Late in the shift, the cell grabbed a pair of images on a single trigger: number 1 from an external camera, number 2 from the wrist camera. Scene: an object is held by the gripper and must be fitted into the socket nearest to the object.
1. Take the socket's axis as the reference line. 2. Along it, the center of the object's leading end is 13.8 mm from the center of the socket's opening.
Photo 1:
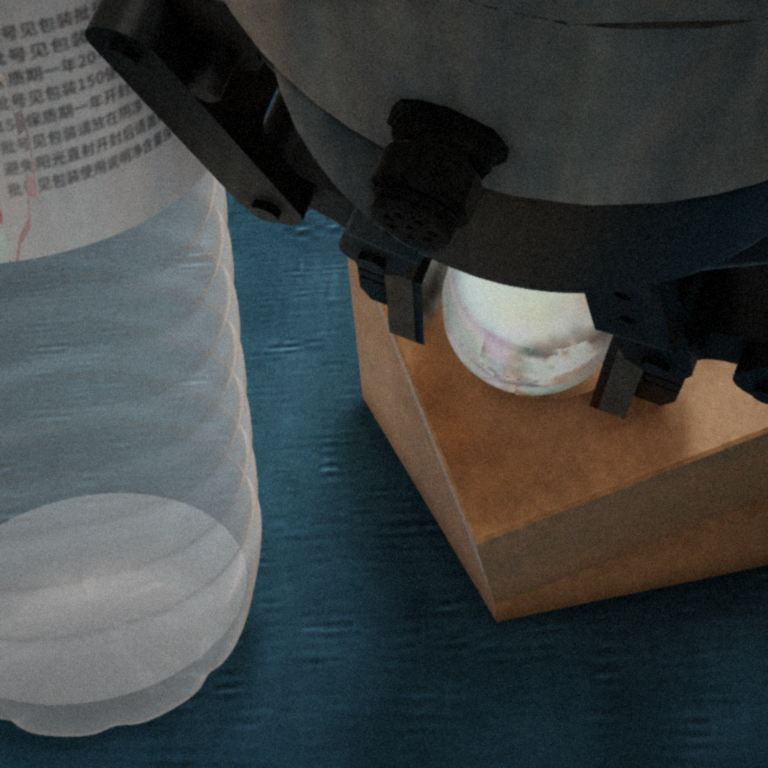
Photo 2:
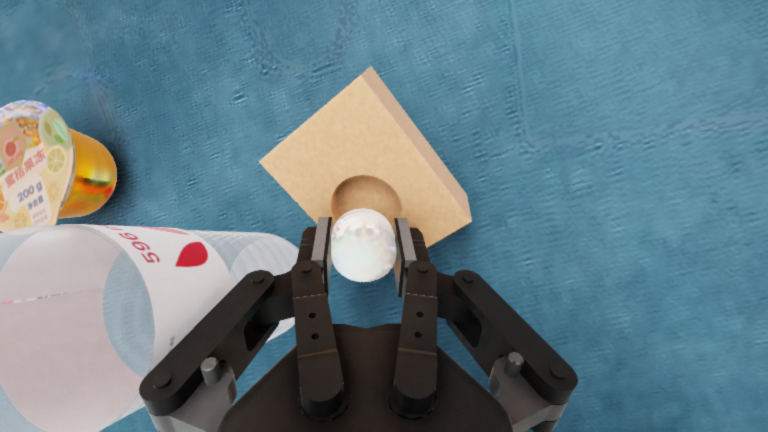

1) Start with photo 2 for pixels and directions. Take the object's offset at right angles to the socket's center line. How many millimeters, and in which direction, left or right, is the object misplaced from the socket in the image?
3 mm, right

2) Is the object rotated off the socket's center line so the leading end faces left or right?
left

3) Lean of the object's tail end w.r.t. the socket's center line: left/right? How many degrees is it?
10 degrees right

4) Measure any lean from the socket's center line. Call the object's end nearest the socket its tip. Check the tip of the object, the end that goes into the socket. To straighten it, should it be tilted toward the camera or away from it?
Toward the camera

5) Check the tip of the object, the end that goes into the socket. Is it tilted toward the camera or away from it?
Away from it

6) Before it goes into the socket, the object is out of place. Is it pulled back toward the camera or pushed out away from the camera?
Pushed out
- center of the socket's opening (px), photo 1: [549, 304]
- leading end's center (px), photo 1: [529, 314]
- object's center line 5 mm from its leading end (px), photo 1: [532, 302]
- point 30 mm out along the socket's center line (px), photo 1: [536, 229]
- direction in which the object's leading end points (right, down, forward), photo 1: [-0.04, 0.39, 0.92]
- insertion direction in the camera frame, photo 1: [0.15, 0.40, 0.90]
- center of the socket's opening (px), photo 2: [366, 208]
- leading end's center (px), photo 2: [362, 236]
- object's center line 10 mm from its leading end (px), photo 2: [363, 245]
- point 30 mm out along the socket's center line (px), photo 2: [356, 237]
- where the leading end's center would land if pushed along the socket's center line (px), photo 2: [366, 223]
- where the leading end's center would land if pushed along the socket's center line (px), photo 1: [535, 347]
